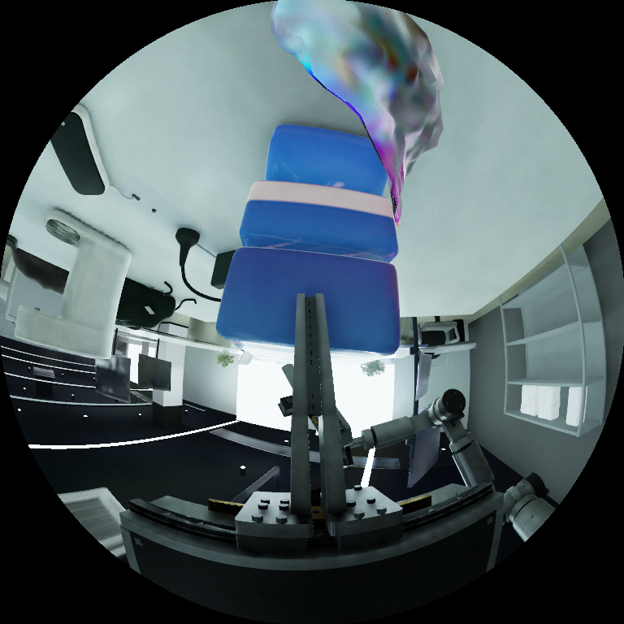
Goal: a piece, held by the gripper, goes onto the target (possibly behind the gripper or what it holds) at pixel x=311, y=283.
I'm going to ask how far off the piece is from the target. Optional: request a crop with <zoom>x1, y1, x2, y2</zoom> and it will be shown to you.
<zoom>210, 150, 480, 420</zoom>
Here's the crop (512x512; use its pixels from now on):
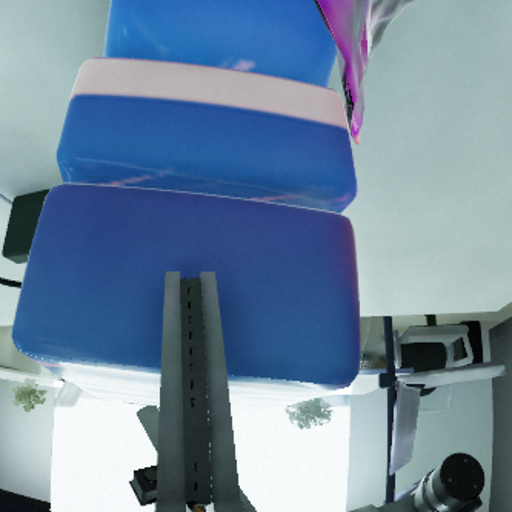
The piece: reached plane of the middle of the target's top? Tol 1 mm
No
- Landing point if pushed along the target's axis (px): [193, 252]
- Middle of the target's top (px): [192, 252]
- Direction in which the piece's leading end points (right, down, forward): [0.09, -0.95, 0.31]
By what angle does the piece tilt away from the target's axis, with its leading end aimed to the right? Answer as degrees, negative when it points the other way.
3
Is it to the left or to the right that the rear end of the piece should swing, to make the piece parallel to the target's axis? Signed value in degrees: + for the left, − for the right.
-3
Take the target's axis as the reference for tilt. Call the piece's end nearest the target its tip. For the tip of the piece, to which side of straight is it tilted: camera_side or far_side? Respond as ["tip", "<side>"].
["tip", "far_side"]
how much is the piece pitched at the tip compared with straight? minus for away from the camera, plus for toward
-4°
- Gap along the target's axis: 11 mm
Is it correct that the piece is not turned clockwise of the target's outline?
Yes
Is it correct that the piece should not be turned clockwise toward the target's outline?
No
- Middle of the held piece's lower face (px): [192, 273]
